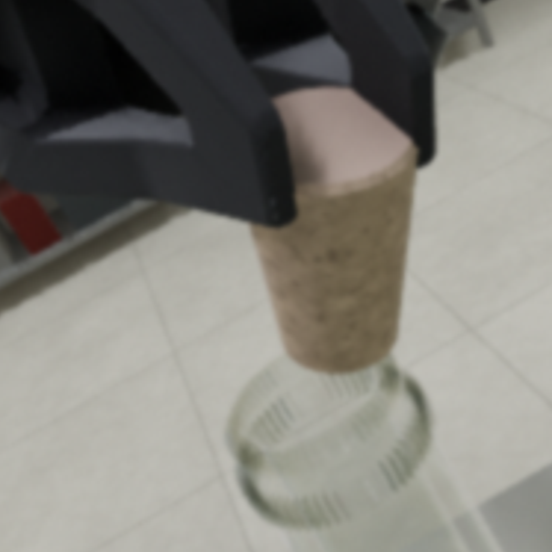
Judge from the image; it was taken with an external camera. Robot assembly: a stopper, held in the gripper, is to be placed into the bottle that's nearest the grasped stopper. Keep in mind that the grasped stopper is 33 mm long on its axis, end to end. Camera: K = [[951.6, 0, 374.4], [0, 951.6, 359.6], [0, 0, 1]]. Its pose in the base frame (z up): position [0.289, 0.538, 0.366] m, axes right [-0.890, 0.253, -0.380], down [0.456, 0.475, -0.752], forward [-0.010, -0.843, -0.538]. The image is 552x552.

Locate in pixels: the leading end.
(339, 335)
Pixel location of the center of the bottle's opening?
(305, 391)
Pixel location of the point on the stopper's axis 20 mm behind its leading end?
(330, 223)
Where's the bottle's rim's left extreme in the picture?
(238, 427)
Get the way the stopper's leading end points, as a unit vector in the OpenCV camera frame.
[0.03, 0.70, 0.71]
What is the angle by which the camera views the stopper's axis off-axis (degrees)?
46
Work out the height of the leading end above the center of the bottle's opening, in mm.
6
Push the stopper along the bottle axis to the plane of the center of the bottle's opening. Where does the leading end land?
(357, 369)
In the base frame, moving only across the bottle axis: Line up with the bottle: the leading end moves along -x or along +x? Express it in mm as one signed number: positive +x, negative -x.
8
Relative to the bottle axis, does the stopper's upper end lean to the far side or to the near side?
near side
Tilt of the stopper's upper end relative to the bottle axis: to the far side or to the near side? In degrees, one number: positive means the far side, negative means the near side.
-16
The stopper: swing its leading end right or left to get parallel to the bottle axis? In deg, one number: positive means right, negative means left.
16
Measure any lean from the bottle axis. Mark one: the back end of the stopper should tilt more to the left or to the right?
left
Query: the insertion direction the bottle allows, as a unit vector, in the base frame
[0.00, 0.00, -1.00]
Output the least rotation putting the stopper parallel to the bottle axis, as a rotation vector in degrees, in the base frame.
[15, 17, 0]
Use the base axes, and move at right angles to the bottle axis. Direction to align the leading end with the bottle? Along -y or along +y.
-y
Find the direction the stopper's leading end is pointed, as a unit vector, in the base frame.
[0.29, -0.26, -0.92]
